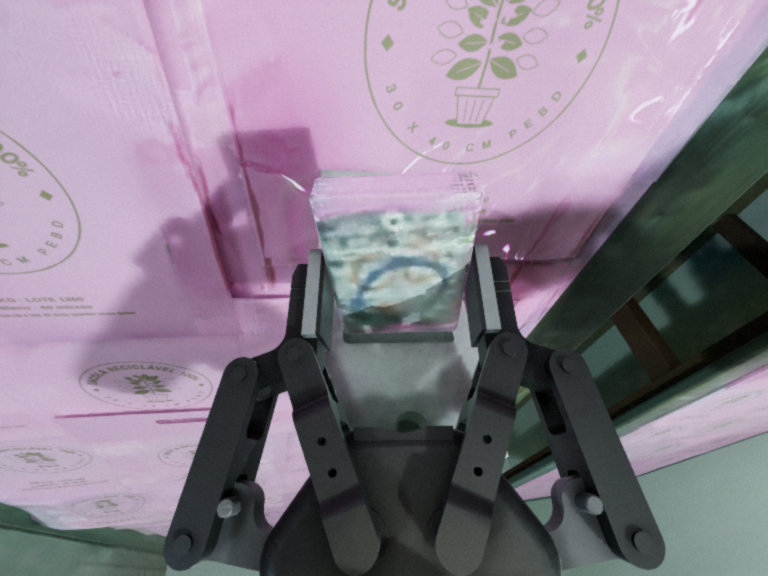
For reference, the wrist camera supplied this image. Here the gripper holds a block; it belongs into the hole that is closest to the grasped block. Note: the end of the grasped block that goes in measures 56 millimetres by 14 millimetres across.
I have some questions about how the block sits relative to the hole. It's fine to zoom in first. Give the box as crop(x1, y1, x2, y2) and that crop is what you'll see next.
crop(290, 130, 550, 390)
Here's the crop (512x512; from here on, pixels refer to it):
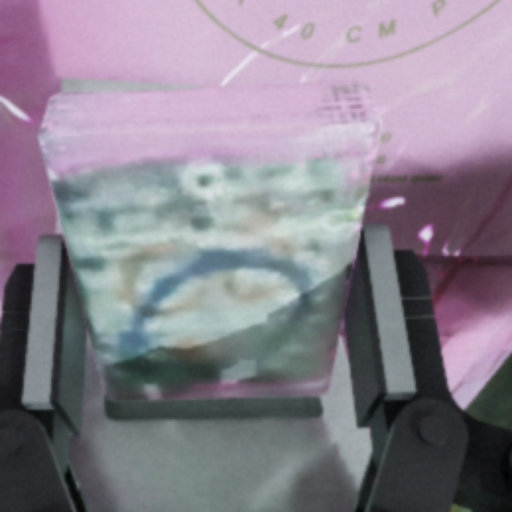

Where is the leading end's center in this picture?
(216, 379)

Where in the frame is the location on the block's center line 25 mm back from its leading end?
(214, 317)

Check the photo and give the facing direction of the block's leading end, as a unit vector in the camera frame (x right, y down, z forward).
[0.05, 0.64, 0.77]

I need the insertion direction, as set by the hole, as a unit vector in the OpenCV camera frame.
[-0.13, 0.63, 0.76]

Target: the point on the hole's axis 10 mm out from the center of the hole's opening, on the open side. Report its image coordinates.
(220, 372)

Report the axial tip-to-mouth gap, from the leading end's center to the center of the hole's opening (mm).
5

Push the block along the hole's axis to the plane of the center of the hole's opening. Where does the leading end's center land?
(213, 389)

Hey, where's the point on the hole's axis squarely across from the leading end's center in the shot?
(217, 384)

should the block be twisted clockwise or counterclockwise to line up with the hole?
counterclockwise

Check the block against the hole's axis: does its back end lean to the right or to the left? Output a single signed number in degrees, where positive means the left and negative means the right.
10.0

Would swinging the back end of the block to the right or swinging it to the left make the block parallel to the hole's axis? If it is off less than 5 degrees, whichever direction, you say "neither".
right
